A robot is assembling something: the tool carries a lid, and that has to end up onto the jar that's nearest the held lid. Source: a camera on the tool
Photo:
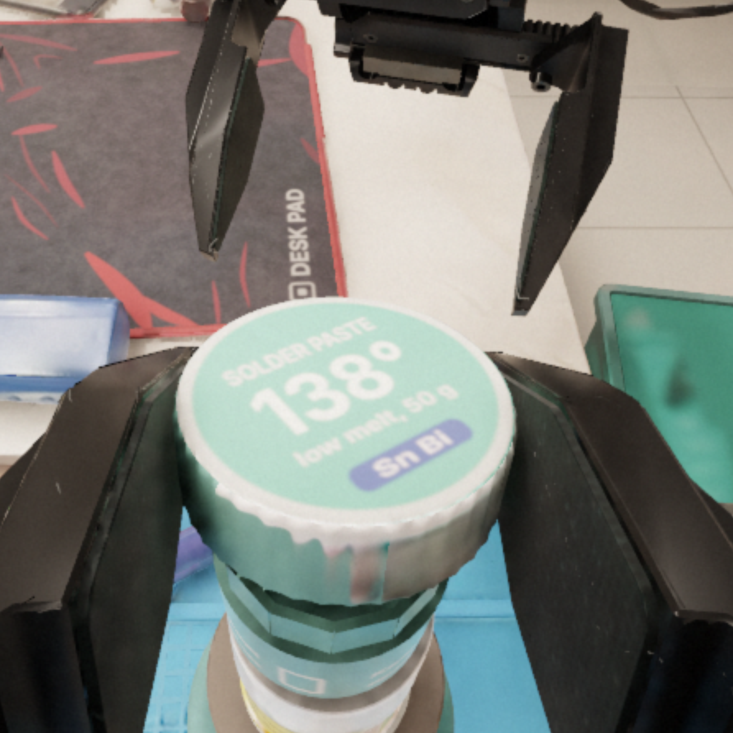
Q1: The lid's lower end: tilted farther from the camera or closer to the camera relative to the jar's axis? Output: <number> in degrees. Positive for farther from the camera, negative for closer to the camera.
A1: -15
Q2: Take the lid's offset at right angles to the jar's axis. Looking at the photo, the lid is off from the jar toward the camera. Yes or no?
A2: Yes
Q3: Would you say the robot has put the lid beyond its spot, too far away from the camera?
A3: No
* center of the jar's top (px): [335, 509]
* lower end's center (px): [339, 467]
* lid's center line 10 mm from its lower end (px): [344, 405]
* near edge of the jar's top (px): [322, 632]
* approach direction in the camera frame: [-0.02, 0.63, 0.77]
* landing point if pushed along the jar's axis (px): [333, 521]
